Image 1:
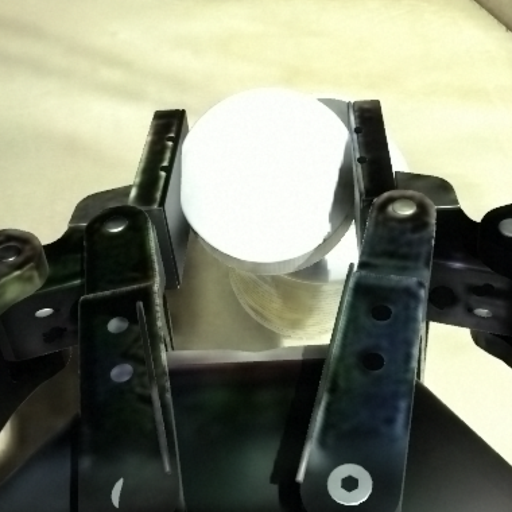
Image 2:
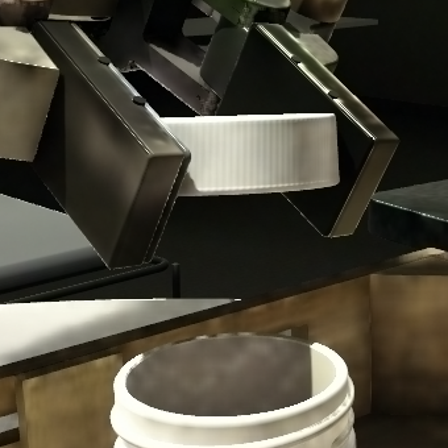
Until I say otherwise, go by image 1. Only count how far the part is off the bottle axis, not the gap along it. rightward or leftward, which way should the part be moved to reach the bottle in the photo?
rightward
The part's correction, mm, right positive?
12.6 mm
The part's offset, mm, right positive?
-12.6 mm
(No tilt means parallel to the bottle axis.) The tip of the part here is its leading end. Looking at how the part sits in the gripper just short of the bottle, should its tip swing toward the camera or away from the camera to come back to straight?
Its tip should swing 7° toward the camera.
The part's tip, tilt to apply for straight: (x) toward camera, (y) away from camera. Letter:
x
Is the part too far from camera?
No
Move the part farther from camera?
Yes
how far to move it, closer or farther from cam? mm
farther, 23.7 mm
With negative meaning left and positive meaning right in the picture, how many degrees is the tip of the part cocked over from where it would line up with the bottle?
5°
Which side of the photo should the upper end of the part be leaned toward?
The right.
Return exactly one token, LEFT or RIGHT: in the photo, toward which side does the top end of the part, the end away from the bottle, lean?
LEFT
